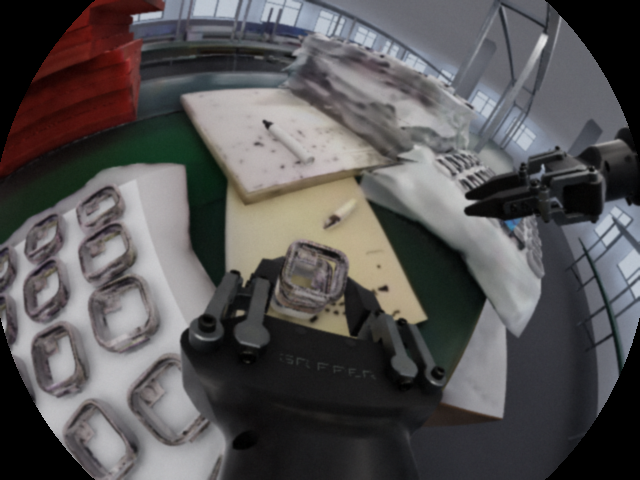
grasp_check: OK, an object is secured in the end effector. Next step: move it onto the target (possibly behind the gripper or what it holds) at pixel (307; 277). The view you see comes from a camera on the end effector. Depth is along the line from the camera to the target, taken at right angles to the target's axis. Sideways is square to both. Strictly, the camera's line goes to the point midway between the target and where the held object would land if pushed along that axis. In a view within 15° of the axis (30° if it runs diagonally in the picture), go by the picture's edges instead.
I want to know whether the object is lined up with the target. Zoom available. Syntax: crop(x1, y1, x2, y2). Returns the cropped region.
crop(240, 210, 350, 320)
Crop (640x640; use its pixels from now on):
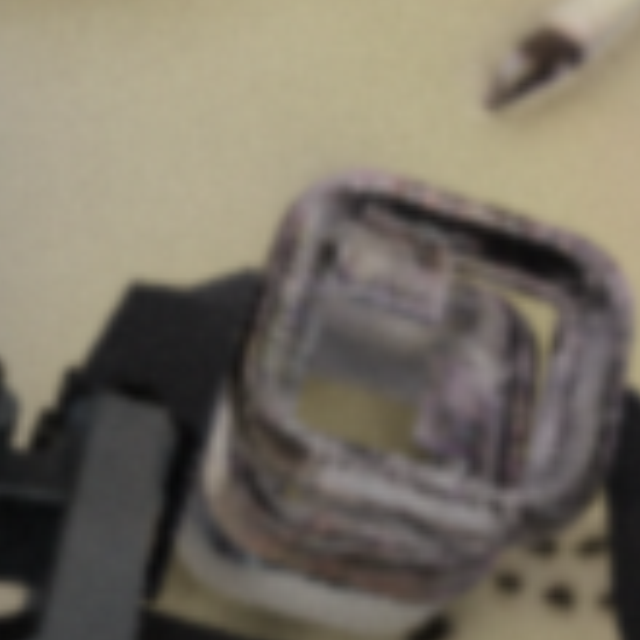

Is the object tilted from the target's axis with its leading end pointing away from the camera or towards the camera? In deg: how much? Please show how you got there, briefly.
If it were straight, the object would be seen about 35° from end-on
It's seen about 24° from end-on
Its rear end leans 35 - 24 = 11° towards the camera, so its leading end points away from the camera
Answer: Away, 11°

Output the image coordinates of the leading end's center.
(428, 369)

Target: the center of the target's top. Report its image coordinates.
(391, 395)

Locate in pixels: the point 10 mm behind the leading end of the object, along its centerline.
(447, 343)

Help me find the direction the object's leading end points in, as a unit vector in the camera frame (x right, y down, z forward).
[-0.25, 0.47, 0.85]

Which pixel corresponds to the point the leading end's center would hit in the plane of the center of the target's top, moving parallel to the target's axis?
(410, 403)

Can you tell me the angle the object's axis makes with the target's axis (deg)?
11°
